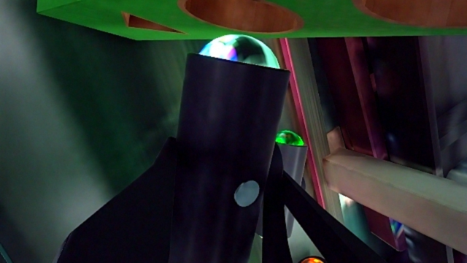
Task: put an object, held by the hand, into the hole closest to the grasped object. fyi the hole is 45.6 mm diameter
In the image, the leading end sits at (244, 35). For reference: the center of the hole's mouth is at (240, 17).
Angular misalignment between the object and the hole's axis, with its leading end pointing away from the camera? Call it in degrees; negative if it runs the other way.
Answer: -7
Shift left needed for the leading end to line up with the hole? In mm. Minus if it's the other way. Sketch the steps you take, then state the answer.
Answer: Leading end at (244, 35), hole at (240, 17)
Gap along the axis ≈ 6.6 mm
Pushed straight in, it lands at (246, 18)
Its miss has a component of 6.2 px right
Scale that way ≈ 2.46 px/mm
Offset = 6.2 / 2.46 = 2.5 mm
=> 2.5
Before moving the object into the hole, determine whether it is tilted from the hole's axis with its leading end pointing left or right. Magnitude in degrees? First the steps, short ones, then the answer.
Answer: Leading end at (244, 35)
50 mm back along its center line: (224, 149)
If it were straight, that would be at (225, 153)
The difference has a component of 1.8 px left
At about 2.25 px/mm, that's 1.8 / 2.25 = 0.8 mm
Its back end leans asin(0.8 / 50) = 1° that way, so its leading end points right
=> Right, 1°
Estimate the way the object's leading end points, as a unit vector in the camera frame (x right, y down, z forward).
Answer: [0.17, -0.95, -0.25]
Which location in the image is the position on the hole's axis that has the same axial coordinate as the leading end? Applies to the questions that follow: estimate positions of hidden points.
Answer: (238, 34)
